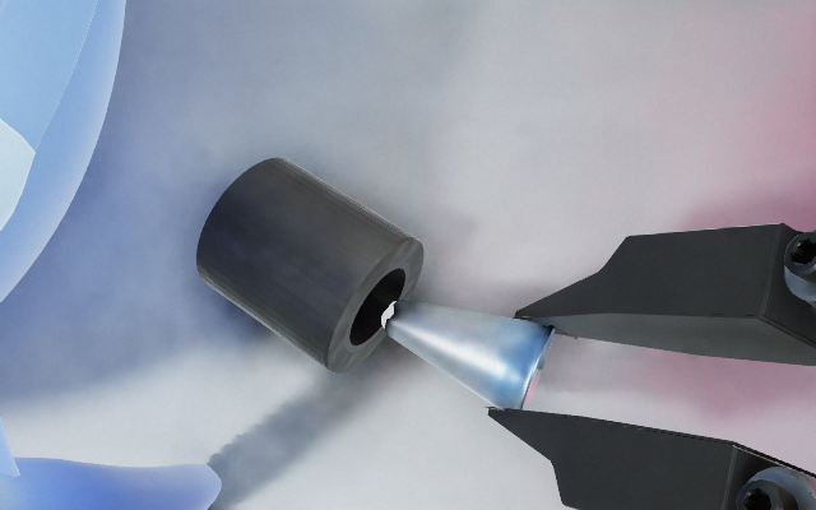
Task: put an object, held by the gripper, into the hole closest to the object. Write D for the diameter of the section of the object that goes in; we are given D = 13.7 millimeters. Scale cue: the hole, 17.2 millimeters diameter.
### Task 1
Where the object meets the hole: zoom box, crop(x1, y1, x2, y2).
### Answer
crop(280, 170, 620, 510)
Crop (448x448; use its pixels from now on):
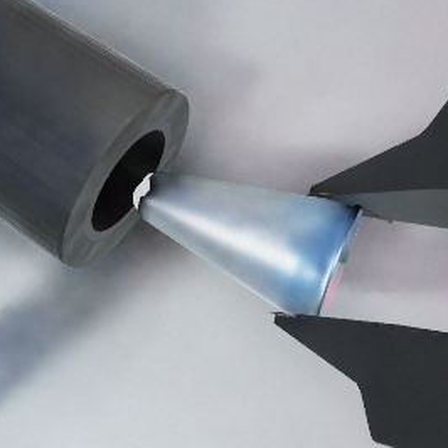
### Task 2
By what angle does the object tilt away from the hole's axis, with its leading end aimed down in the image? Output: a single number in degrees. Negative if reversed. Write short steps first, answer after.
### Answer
Leading end at [137, 189]
30 mm back along its center line: [335, 267]
If it were straight, that would be at [315, 306]
The difference has a component of 44.0 px up in the image
At about 7.41 px/mm, that's 44.0 / 7.41 = 5.9 mm
Its back end leans asin(5.9 / 30) = 11° that way, so its leading end points down in the image
Answer: 11
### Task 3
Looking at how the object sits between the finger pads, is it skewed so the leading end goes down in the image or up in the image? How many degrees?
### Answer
up, 6°
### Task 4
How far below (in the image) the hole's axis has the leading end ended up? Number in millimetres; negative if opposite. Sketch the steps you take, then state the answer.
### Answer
Leading end at [137, 189], hole at [129, 181]
Gap along the axis ≈ 1.7 mm
Pushed straight in, it lands at [128, 183]
Its miss has a component of 2.2 px down in the image
Scale that way ≈ 6.93 px/mm
Offset = 2.2 / 6.93 = 0.3 mm
Answer: 0.3
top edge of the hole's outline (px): [162, 131]
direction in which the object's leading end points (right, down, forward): [-0.90, -0.33, 0.27]
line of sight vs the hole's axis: 71°
